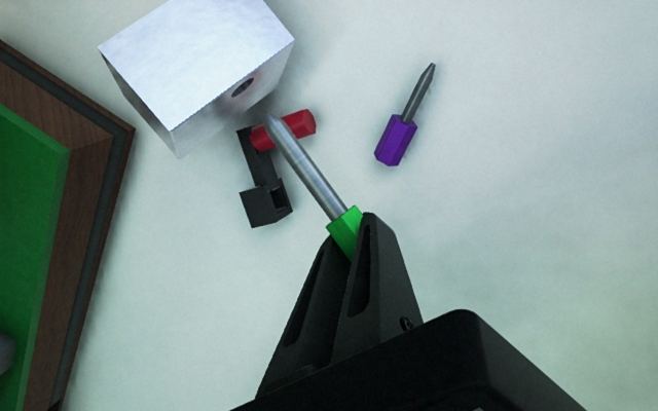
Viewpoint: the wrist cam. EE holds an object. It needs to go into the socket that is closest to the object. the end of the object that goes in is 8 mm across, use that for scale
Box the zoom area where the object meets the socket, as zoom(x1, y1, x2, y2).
zoom(230, 40, 380, 190)
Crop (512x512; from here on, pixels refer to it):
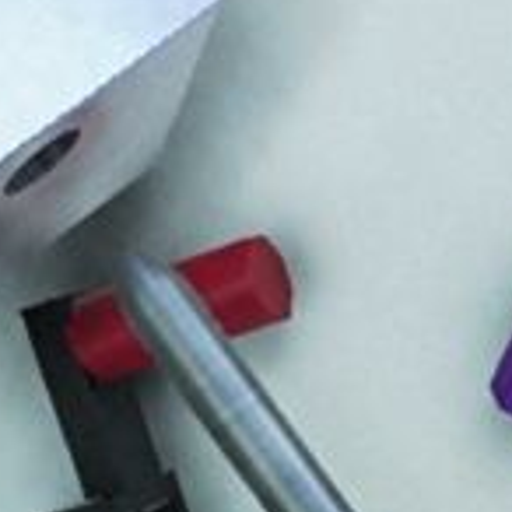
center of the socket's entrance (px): (42, 162)
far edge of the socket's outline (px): (49, 170)
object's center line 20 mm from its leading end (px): (229, 401)
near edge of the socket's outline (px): (34, 153)
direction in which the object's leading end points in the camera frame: [-0.59, -0.81, 0.00]
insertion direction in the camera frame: [-0.64, -0.76, -0.09]
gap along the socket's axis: 13.5 mm
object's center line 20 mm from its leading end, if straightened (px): (239, 395)
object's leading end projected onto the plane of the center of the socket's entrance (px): (43, 159)
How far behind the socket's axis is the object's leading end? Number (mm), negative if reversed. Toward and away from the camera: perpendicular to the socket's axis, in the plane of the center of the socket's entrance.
-0.6
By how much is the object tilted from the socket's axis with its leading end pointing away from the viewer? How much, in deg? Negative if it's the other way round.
5
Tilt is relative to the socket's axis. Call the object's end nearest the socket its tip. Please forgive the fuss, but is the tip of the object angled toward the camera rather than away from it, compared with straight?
No
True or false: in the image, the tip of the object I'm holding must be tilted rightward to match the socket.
False
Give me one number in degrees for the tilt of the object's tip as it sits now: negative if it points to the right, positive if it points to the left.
-4°
